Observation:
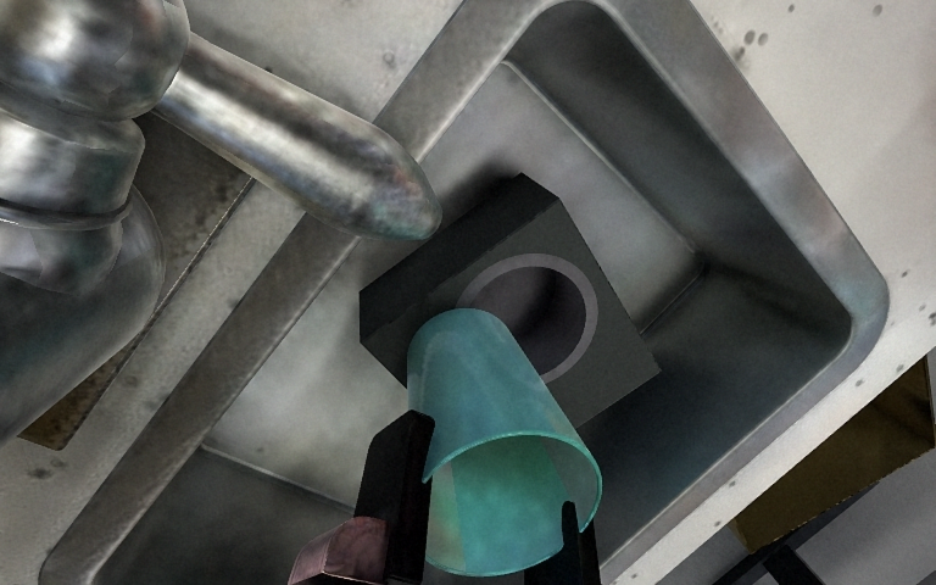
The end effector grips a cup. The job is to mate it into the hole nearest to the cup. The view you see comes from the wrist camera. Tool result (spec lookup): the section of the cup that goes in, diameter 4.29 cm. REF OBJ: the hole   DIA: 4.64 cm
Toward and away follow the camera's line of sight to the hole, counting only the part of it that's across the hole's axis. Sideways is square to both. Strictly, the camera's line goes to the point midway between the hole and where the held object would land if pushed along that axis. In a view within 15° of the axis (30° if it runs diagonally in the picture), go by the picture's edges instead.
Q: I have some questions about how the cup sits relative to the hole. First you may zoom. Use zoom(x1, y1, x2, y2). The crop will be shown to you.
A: zoom(310, 165, 730, 585)
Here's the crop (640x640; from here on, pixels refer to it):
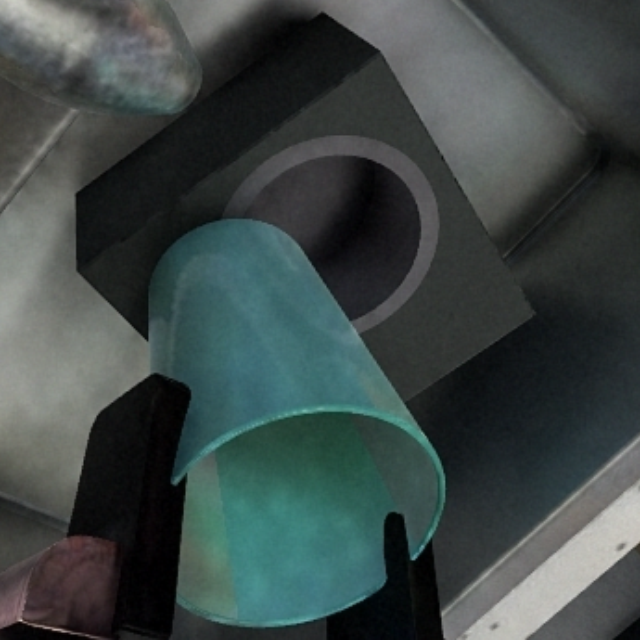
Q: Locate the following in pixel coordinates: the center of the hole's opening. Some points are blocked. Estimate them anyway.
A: (329, 246)
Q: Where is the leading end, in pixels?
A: (230, 289)
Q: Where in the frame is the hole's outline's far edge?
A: (360, 317)
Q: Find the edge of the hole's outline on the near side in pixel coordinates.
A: (293, 166)
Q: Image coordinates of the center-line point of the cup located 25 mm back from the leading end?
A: (252, 357)
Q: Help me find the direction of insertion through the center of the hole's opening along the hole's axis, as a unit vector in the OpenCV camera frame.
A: [-0.21, -0.42, 0.88]
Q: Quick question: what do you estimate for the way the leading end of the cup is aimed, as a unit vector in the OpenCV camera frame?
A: [-0.19, -0.44, 0.88]
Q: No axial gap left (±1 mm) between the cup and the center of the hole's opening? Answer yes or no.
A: yes
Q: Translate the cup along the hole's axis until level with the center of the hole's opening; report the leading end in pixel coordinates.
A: (230, 288)
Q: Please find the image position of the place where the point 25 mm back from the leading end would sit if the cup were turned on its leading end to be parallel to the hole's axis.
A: (254, 355)
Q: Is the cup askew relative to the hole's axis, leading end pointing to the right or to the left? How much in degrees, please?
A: 1° right
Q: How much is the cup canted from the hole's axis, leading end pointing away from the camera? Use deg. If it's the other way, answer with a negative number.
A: -1
